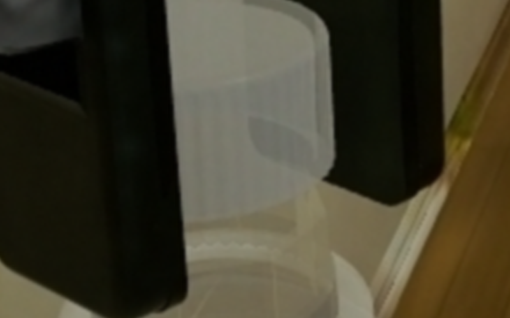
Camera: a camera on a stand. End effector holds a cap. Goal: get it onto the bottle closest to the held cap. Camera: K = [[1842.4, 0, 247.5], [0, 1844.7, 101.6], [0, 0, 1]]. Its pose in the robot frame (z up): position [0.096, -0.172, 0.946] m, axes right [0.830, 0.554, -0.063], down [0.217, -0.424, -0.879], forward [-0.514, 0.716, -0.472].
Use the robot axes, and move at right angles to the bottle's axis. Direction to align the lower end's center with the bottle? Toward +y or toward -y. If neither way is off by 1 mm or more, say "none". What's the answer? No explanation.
none
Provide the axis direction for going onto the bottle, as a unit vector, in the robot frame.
[0.00, 0.00, -1.00]
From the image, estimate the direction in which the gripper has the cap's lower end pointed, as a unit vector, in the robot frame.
[0.05, -0.11, -0.99]
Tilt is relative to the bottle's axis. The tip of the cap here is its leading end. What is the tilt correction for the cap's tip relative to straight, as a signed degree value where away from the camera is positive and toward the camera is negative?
+7°
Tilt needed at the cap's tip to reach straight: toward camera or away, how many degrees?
Away, 7°
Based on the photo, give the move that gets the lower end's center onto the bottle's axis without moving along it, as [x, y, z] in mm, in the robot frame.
[2.2, -0.1, 0.0]
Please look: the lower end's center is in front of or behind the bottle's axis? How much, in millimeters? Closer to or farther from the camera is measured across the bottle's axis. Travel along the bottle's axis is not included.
behind, 1 mm
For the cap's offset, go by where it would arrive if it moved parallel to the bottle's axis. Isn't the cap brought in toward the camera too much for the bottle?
No
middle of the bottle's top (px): (206, 206)
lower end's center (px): (185, 161)
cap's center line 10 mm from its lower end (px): (179, 64)
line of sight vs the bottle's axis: 59°
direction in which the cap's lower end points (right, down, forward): [0.04, 0.93, 0.36]
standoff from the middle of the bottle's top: 5 mm
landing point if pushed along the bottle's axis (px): (188, 200)
